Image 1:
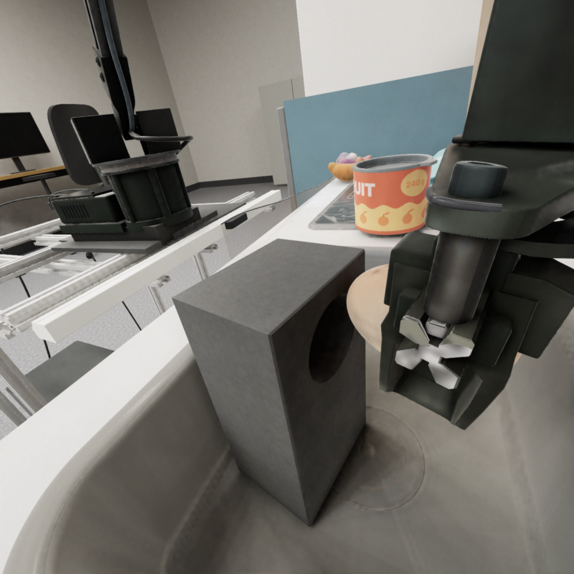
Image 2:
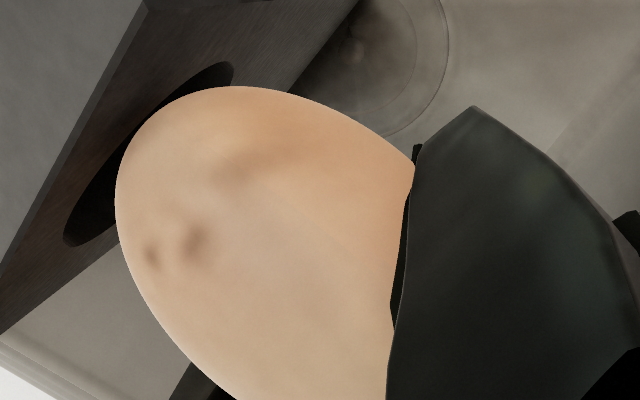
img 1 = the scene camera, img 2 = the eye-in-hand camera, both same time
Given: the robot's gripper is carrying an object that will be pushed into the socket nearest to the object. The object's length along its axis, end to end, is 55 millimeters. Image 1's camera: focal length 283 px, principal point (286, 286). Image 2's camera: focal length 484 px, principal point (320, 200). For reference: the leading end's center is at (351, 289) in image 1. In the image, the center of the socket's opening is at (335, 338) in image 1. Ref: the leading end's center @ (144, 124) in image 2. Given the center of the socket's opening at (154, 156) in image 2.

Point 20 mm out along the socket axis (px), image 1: (385, 354)
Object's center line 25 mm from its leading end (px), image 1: (414, 313)
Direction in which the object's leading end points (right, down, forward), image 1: [-0.75, -0.33, 0.57]
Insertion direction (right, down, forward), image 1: [-0.79, -0.19, 0.58]
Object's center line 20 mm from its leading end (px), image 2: (273, 234)
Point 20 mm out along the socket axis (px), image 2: (253, 239)
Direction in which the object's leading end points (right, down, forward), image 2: [-0.72, -0.65, -0.23]
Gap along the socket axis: 1.1 mm
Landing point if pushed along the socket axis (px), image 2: (137, 118)
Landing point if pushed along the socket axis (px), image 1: (349, 289)
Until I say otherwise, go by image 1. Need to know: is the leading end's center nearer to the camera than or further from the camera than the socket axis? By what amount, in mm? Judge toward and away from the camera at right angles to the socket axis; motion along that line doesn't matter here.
Further, 1.0 mm
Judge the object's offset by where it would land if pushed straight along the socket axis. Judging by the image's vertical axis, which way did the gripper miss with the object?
Up
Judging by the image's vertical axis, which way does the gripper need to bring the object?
Down
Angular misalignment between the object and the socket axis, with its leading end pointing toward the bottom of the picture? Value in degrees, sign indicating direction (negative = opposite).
-8
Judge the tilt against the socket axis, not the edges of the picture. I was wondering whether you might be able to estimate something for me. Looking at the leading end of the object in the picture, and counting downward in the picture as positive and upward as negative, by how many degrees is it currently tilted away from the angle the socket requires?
-8°
